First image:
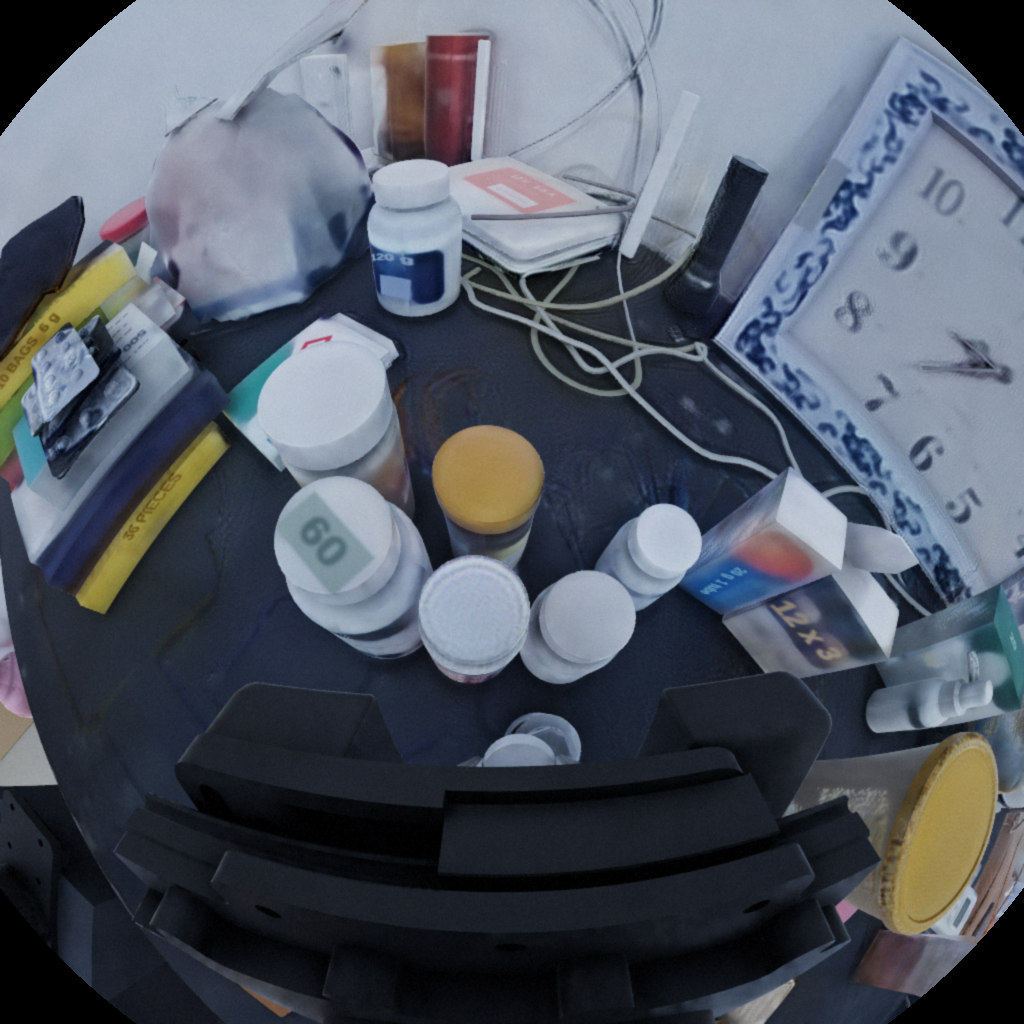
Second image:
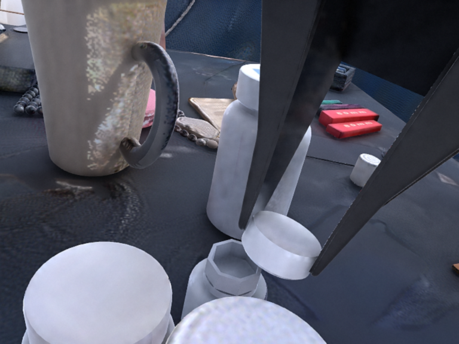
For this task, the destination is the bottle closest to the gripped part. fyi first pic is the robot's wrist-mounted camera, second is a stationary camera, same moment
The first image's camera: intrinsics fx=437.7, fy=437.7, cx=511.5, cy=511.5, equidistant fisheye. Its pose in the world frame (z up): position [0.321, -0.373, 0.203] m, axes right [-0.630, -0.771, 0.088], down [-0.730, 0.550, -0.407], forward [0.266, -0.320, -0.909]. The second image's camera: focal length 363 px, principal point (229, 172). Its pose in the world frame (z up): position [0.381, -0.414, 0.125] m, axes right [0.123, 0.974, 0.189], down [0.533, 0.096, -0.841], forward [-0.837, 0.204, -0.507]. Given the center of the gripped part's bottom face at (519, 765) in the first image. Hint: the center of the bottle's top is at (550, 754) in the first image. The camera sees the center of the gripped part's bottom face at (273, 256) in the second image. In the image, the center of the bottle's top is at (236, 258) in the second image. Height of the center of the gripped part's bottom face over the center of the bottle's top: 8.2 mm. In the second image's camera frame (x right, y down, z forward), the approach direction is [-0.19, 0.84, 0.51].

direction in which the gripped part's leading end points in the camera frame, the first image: [0.01, 0.17, 0.99]

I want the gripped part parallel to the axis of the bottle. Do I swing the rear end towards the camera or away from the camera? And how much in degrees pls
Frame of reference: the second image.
12 degrees towards

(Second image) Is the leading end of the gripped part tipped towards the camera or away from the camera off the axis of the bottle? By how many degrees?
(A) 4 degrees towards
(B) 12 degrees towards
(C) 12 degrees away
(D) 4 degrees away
B
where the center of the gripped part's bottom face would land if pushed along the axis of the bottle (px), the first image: (517, 762)
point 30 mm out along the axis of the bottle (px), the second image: (253, 194)

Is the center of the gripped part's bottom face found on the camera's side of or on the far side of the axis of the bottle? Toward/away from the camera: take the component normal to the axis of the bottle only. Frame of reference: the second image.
camera's side

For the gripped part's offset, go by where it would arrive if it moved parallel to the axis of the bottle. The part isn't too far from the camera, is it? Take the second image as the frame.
No, it isn't.
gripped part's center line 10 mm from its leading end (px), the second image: (286, 233)

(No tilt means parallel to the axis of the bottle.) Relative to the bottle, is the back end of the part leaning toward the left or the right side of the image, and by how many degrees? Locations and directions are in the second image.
Toward the right side, 10 degrees

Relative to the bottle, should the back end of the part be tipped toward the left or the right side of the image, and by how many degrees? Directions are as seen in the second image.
Toward the left side, 10 degrees
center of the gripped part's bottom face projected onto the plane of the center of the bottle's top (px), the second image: (268, 272)

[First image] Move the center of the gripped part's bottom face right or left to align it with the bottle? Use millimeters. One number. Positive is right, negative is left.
12.7

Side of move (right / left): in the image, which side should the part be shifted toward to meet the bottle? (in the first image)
Right
